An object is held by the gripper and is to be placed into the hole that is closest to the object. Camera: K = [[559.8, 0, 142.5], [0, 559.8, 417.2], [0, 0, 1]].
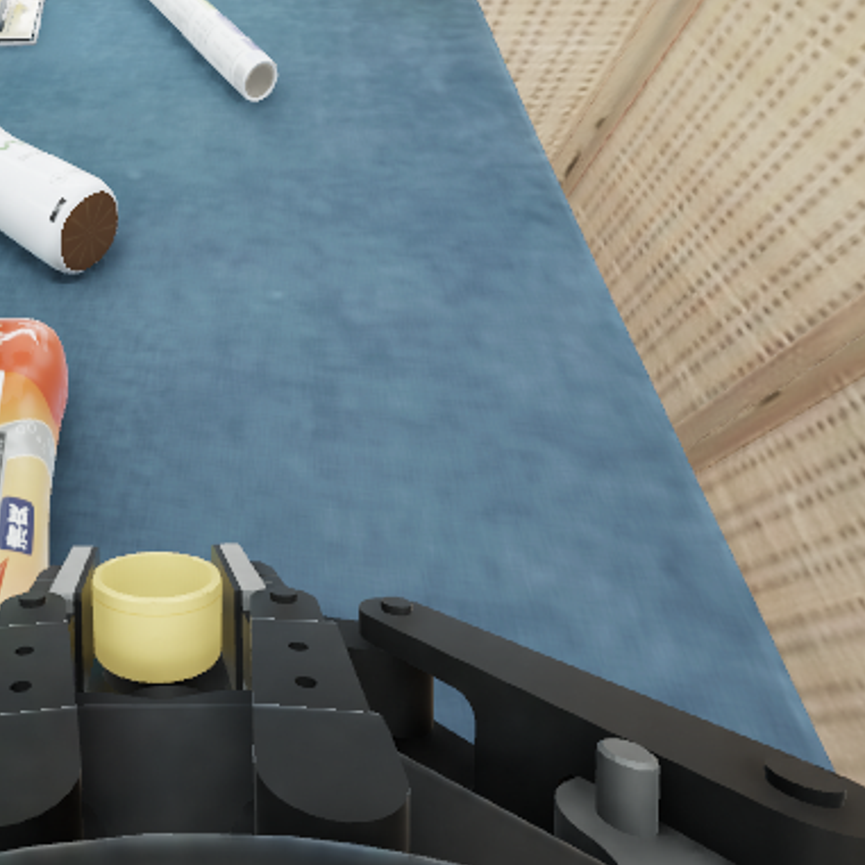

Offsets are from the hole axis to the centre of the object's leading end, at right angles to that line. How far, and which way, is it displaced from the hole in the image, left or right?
2 mm left

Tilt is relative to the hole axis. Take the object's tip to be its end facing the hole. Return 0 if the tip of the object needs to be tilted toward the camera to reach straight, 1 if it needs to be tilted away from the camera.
0

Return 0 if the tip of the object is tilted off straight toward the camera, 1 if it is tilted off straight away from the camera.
1

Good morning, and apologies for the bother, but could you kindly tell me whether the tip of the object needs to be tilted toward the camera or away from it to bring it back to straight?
Toward
